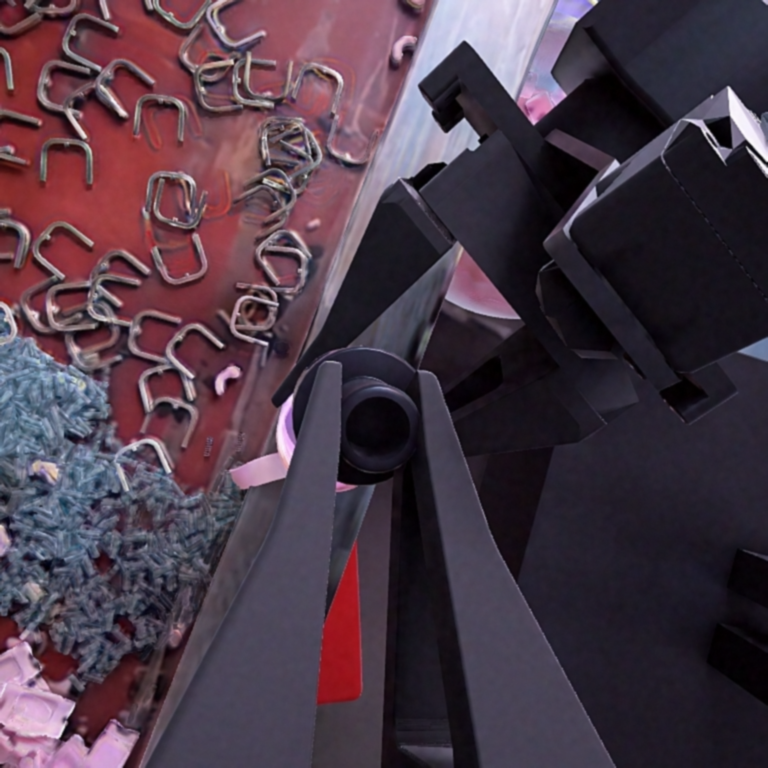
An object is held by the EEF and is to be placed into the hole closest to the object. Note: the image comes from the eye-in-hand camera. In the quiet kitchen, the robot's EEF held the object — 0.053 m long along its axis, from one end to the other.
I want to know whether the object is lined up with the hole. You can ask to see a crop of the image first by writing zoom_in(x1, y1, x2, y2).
zoom_in(200, 280, 460, 540)
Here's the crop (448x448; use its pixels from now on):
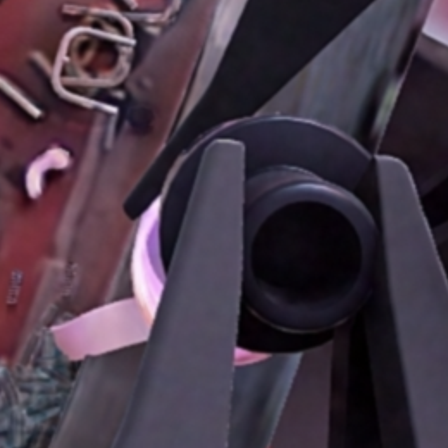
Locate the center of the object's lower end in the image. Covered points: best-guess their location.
[256, 214]
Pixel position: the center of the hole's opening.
[230, 268]
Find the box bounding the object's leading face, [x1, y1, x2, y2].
[159, 118, 351, 310]
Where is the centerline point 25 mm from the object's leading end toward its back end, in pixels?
[275, 230]
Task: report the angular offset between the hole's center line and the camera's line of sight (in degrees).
7
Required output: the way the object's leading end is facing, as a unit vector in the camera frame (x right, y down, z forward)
[-0.14, -0.04, 0.99]
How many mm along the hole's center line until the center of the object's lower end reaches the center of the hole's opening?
Unclear when looking along the axis: about 14 to 32 mm. A look from the side would help.
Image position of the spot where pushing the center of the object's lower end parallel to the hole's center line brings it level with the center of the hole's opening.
[246, 208]
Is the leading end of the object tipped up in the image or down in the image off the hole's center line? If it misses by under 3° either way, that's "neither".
neither
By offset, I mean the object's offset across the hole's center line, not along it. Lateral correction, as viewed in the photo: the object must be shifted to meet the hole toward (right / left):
Left
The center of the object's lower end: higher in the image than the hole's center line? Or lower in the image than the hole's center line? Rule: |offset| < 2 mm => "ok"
higher
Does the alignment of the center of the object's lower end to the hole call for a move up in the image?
no
